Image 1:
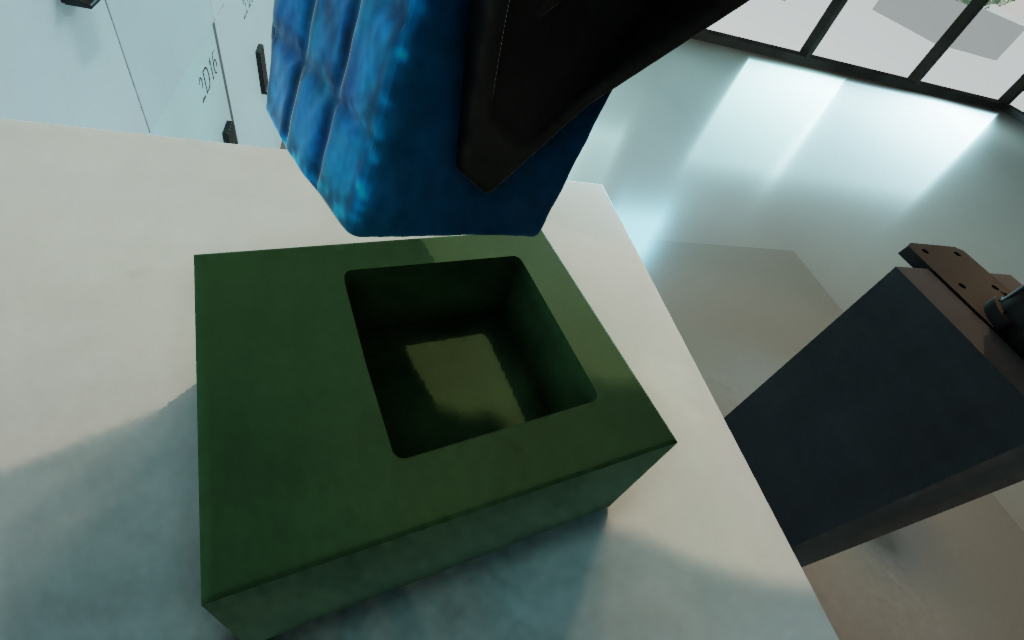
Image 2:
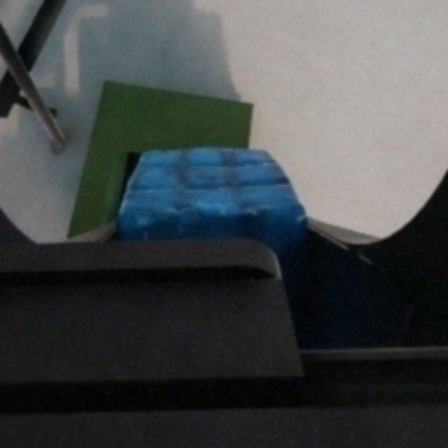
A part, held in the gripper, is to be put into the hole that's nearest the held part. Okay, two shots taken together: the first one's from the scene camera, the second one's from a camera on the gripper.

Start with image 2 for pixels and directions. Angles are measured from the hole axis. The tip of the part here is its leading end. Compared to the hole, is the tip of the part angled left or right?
Left.

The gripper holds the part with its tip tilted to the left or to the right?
The tip is tilted to the left.

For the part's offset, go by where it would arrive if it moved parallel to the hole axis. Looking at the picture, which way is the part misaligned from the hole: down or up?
Up

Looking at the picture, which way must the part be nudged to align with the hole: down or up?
Down

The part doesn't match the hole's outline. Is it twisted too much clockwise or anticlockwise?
anticlockwise

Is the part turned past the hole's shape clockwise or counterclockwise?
counterclockwise

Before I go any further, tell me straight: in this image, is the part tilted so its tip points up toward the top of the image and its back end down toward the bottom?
Yes

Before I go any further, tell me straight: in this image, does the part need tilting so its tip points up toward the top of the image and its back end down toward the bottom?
No

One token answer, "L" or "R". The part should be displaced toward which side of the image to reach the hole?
L

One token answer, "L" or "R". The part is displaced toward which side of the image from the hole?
R
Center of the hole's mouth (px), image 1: (468, 335)
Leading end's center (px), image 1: (405, 178)
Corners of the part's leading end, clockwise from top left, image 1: (257, 107), (439, 144), (542, 243), (344, 236)
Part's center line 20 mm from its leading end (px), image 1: (428, 106)
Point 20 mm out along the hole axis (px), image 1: (481, 291)
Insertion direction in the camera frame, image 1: [-0.24, 0.65, 0.72]
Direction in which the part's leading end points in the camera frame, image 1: [-0.40, 0.75, 0.52]
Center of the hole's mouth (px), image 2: (157, 215)
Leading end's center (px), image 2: (207, 209)
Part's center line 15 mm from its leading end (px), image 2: (208, 226)
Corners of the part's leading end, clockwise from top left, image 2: (142, 149), (268, 146), (273, 269), (145, 273)
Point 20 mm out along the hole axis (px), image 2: (150, 223)
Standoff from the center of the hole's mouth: 37.2 mm
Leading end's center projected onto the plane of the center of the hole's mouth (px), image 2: (211, 196)
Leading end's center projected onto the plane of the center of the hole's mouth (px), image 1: (396, 275)

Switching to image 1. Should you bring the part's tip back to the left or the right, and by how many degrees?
The right, 10°
